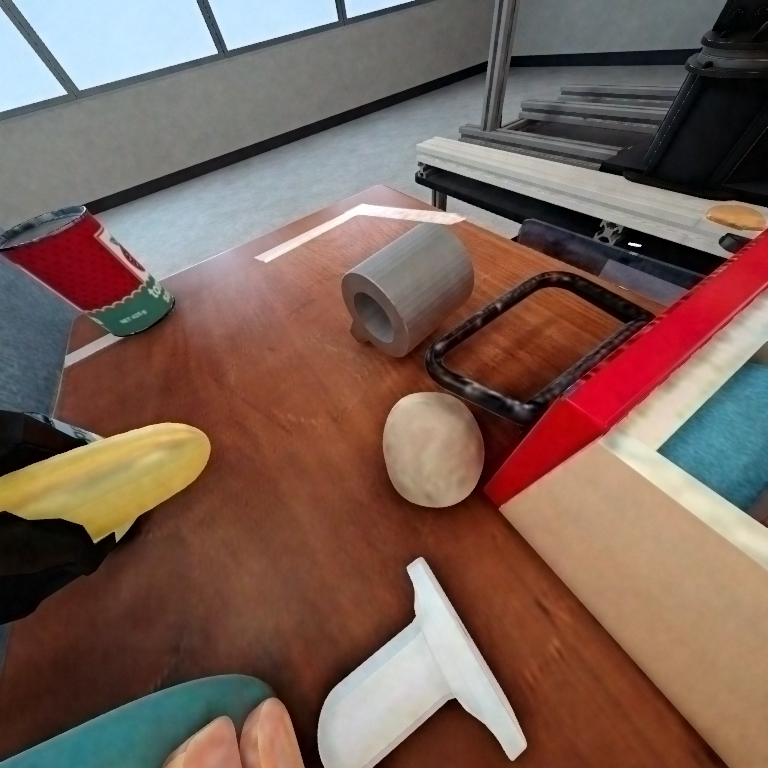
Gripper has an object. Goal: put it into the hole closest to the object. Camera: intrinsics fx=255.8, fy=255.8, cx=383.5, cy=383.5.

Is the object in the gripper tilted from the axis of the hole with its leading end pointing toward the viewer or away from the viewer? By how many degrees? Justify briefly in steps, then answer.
If it were straight, the object would be seen about 105° from end-on
It's seen about 91° from end-on
Its back end leans 105 - 91 = 14° toward the viewer, so its leading end points away from the viewer
So: 14 degrees away
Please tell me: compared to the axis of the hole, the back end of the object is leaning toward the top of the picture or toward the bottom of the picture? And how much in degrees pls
16 degrees up
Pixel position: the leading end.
(208, 438)
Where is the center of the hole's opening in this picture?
(373, 318)
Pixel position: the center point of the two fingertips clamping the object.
(93, 516)
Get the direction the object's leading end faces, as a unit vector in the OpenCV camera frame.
[0.73, -0.38, 0.57]
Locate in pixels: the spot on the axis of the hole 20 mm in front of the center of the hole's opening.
(345, 340)
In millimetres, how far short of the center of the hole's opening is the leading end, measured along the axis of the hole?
96.9 mm
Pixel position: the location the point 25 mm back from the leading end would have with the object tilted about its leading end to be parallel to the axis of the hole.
(151, 482)
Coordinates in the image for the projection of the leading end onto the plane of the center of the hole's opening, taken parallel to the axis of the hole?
(371, 314)
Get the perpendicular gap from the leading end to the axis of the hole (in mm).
2.9
